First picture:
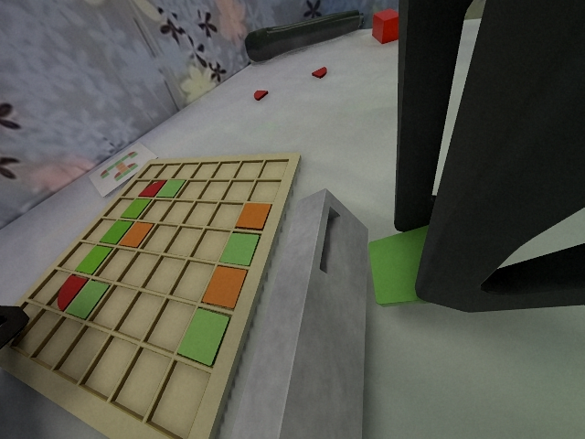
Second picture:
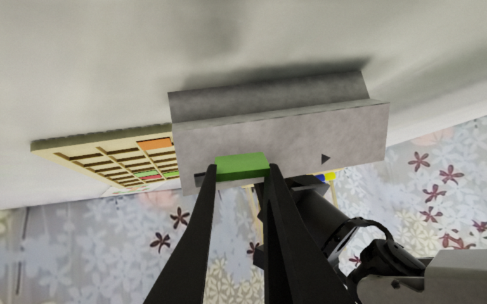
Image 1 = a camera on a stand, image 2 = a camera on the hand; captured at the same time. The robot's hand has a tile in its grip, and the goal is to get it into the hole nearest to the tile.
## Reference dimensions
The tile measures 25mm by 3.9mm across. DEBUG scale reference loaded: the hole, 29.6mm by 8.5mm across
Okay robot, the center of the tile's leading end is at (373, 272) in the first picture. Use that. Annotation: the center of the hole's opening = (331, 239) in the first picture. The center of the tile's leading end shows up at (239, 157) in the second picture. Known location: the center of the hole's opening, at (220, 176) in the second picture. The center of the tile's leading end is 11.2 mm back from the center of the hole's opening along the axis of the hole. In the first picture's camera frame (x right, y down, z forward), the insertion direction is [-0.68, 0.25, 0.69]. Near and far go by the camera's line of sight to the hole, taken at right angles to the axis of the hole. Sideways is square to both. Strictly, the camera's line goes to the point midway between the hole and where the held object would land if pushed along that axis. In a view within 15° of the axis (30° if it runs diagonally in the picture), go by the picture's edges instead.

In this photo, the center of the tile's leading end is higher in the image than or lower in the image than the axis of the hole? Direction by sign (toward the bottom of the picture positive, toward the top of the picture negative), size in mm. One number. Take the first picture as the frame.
15.1
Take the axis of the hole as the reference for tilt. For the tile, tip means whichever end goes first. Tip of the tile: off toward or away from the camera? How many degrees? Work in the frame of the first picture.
Toward, 6°
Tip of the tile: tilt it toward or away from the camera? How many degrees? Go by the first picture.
Away, 6°
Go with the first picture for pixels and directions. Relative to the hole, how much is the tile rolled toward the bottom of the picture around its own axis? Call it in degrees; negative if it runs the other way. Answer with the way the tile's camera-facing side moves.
0
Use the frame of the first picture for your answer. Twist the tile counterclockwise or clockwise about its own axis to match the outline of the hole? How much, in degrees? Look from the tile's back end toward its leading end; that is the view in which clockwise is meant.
0 degrees
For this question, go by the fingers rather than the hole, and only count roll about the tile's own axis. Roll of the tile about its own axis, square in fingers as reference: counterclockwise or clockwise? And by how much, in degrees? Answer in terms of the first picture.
Counterclockwise, 10 degrees
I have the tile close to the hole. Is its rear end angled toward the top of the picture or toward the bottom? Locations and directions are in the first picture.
Top
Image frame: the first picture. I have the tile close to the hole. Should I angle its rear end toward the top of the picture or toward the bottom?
Bottom
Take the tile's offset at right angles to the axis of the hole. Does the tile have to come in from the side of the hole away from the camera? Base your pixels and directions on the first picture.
Yes
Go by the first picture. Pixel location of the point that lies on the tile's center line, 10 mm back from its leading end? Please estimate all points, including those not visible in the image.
(400, 266)
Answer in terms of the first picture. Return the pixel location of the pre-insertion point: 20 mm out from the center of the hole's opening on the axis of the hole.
(378, 228)
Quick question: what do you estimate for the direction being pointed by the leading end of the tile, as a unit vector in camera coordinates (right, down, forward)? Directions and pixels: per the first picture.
[-0.73, 0.36, 0.59]
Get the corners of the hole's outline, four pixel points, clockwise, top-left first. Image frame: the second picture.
(193, 174), (245, 165), (246, 178), (195, 187)
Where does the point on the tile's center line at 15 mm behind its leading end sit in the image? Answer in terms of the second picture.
(241, 167)
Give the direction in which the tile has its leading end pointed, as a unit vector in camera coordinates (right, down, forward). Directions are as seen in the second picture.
[-0.08, -0.29, 0.95]
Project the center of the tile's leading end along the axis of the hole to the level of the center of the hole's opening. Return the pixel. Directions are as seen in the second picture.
(234, 151)
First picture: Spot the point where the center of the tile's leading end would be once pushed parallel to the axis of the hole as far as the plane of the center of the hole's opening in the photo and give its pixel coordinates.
(348, 273)
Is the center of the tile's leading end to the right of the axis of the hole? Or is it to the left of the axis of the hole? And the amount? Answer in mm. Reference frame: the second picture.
Right, 13.6 mm
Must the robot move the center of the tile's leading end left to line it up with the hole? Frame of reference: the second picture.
Yes
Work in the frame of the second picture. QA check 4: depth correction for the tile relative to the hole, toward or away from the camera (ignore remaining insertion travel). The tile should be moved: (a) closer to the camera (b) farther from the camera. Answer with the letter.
b
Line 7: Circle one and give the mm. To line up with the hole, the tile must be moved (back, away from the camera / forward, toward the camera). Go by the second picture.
Back, away from the camera, 9.9 mm
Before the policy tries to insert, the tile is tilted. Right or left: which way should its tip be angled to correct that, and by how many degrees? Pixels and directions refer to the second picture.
Left, 7 degrees
